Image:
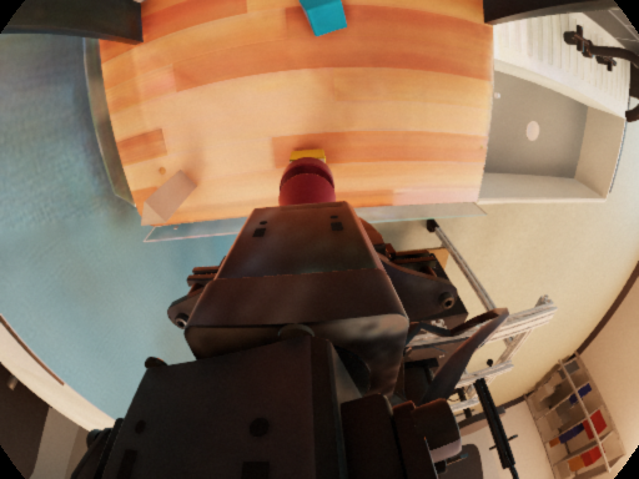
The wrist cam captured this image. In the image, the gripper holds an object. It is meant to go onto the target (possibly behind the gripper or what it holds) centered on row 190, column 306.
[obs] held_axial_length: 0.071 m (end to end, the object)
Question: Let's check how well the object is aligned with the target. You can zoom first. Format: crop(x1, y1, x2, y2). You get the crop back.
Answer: crop(230, 120, 360, 250)
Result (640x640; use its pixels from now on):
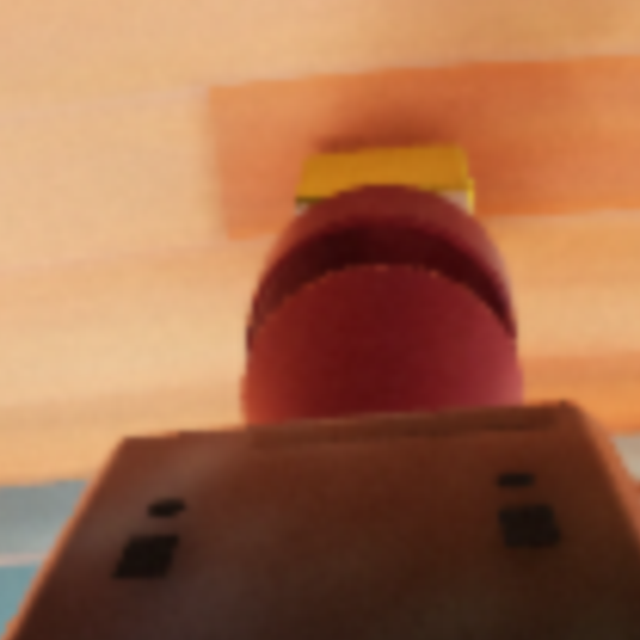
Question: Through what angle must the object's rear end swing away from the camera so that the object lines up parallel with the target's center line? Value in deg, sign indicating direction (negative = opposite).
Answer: 2
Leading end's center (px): [382, 397]
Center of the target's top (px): [381, 348]
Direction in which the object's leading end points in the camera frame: [-0.05, -0.53, 0.85]
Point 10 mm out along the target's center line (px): [381, 375]
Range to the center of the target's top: 19.3 cm
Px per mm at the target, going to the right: 6.7
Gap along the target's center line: 17 mm
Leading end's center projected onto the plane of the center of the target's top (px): [382, 349]
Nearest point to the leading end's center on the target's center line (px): [381, 396]
